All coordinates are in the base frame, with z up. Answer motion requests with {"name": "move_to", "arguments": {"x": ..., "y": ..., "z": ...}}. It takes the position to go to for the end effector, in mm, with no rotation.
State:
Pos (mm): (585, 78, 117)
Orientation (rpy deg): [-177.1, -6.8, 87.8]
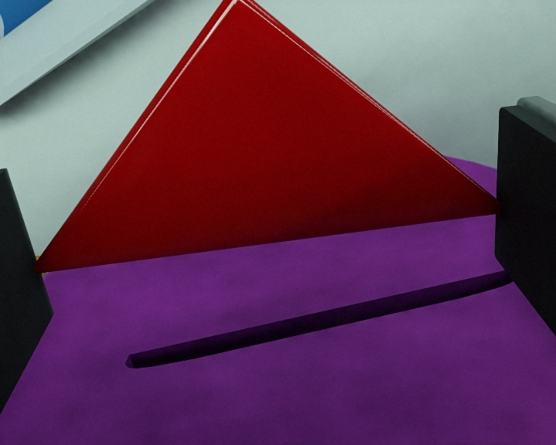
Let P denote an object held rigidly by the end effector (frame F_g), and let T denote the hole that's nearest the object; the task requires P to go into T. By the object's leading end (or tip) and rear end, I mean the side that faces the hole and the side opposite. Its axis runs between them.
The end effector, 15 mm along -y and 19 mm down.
{"name": "move_to", "arguments": {"x": 585, "y": 63, "z": 98}}
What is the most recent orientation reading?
[-177.1, -6.8, 87.8]
